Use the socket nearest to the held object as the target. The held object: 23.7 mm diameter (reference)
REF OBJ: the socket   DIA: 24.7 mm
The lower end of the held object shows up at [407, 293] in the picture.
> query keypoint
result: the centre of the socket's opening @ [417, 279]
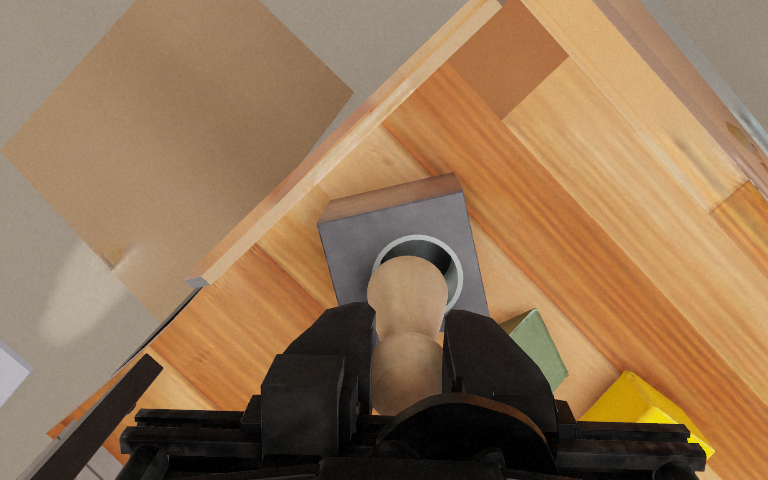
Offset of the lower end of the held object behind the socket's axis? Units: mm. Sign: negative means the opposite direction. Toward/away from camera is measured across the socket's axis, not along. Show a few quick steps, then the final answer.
Leading end at [407, 293], socket at [417, 279]
Gap along the axis ≈ 6.7 mm
Pushed straight in, it lands at [407, 286]
Its miss has a component of 7.1 px away from the viewer
Scale that way ≈ 3.15 px/mm
Offset = 7.1 / 3.15 = 2.3 mm
Final answer: 2.3

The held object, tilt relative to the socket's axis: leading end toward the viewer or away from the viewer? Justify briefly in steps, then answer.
If it were straight, the held object would be seen about 19° from end-on
It's seen about 21° from end-on
Its tail end leans 21 - 19 = 2° away from the viewer, so its leading end points toward the viewer
Final answer: Toward
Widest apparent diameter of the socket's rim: 82 px
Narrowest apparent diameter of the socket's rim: 77 px
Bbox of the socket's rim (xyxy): [376, 239, 458, 317]
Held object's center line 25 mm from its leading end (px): [407, 329]
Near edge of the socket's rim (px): [415, 239]
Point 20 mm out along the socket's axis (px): [418, 301]
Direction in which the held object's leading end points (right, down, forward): [0.03, -0.29, 0.96]
